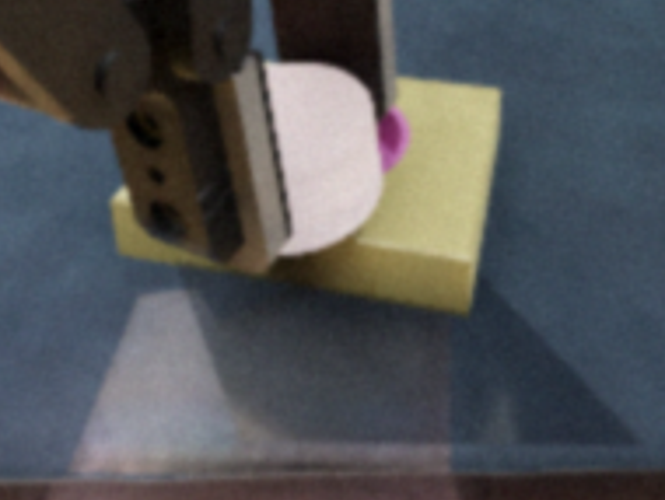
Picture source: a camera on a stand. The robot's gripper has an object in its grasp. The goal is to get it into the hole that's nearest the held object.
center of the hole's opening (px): (317, 133)
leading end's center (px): (294, 187)
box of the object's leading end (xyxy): [205, 131, 382, 256]
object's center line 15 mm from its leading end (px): (282, 120)
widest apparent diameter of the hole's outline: 168 px
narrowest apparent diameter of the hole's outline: 97 px
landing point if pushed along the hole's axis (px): (295, 201)

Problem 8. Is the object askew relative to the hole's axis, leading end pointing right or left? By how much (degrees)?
right, 5°

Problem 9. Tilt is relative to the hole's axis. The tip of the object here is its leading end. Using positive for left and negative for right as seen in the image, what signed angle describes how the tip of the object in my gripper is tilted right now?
-5°

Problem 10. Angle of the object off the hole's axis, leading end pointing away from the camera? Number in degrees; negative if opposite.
3

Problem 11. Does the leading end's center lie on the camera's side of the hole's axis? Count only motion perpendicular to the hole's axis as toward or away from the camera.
yes
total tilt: 6°
